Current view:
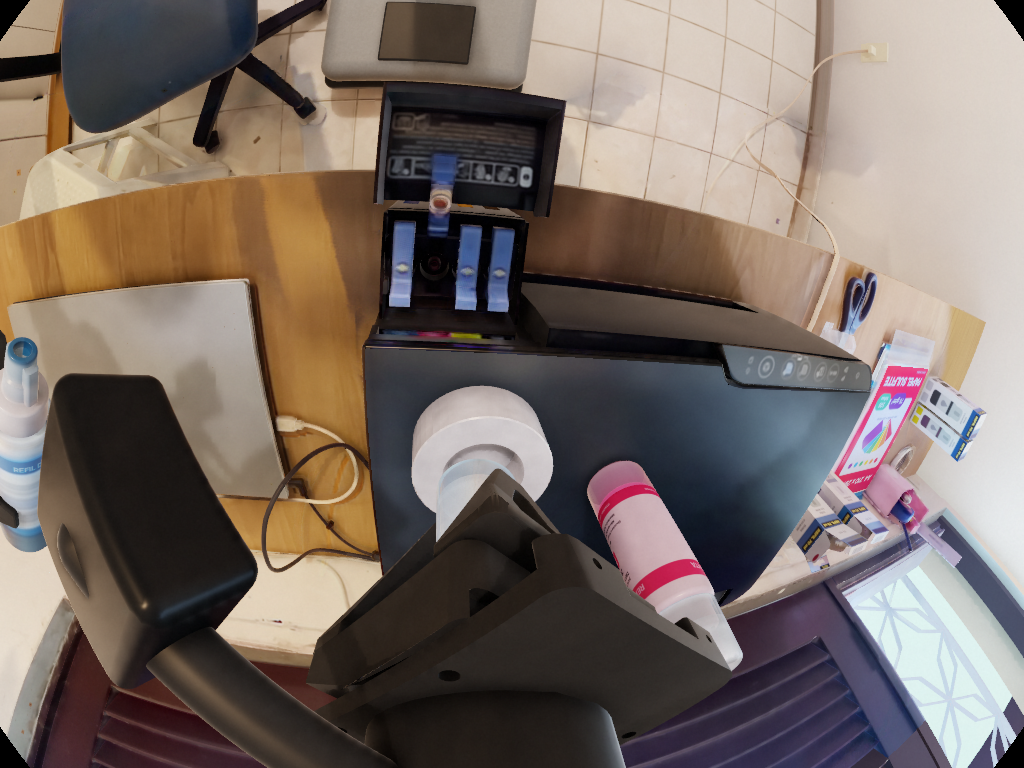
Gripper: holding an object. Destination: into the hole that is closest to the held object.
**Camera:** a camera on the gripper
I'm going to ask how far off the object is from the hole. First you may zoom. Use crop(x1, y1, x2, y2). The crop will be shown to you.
crop(380, 400, 550, 570)
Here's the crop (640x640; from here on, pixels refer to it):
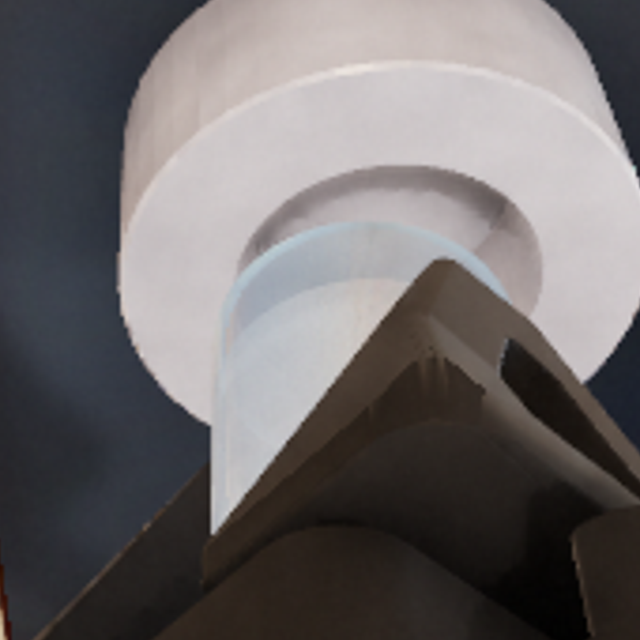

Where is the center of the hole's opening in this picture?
(390, 287)

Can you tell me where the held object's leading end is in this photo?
(366, 350)

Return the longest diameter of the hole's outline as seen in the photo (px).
310

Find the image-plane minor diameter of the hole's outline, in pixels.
229

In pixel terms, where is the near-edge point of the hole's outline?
(371, 166)

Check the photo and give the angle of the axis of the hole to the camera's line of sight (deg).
42

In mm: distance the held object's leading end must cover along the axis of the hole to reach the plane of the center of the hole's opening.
14.6 mm

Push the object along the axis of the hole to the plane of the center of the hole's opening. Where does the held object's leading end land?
(354, 268)

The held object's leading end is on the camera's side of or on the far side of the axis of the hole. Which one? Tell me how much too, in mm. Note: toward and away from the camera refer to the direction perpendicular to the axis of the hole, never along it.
4.1 mm to the camera's side

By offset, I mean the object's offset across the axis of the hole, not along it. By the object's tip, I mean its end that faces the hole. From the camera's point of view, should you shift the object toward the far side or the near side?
The far side

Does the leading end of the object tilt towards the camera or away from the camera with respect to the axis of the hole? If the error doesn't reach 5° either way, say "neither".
away

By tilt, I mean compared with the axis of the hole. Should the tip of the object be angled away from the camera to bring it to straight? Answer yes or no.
no

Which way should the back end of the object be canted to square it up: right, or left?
It should be canted right.

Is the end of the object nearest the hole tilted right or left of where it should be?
right
